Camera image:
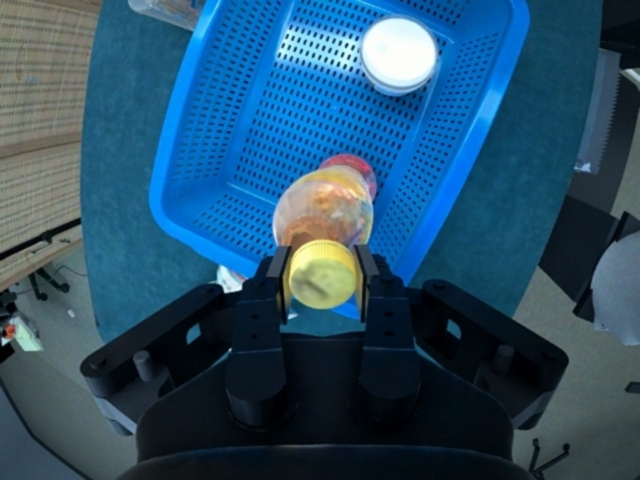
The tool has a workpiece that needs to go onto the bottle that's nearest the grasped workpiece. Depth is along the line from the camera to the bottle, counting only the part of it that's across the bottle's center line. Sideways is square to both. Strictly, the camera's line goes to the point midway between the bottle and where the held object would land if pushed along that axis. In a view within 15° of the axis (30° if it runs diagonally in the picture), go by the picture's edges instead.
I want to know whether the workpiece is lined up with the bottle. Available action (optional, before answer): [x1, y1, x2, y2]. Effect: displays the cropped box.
[270, 200, 410, 340]
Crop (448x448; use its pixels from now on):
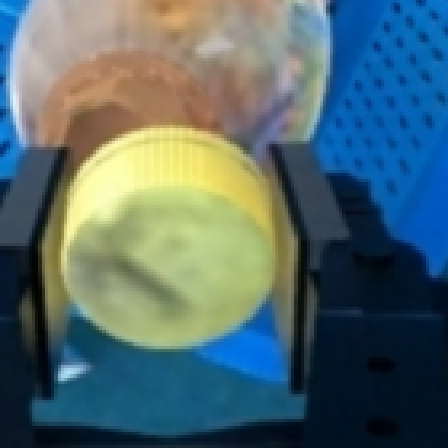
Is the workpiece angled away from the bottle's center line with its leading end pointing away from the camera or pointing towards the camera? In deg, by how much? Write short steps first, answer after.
Leading end at (169, 215)
10 mm back along its center line: (170, 256)
If it were straight, that would be at (158, 244)
The difference has a component of 6.7 px away from the camera
At about 6.36 px/mm, that's 6.7 / 6.36 = 1.1 mm
Its back end leans asin(1.1 / 10) = 6° that way, so its leading end points towards the camera
Final answer: towards, 6 degrees
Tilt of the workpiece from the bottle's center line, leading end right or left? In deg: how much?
left, 12 degrees
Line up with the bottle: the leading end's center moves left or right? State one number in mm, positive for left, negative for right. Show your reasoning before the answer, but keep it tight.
Leading end at (169, 215), bottle at (113, 168)
Gap along the axis ≈ 12.5 mm
Pushed straight on, it lands at (181, 182)
Its miss has a component of 67.9 px right
Scale that way ≈ 6.3 px/mm
Offset = 67.9 / 6.3 = 10.8 mm
Final answer: 10.8
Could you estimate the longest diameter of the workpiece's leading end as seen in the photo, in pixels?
206 px
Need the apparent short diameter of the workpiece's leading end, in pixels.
168 px
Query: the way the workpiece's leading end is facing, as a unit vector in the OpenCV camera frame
[-0.01, -0.50, 0.86]
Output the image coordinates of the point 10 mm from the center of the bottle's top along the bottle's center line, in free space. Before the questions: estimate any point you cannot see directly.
(100, 192)
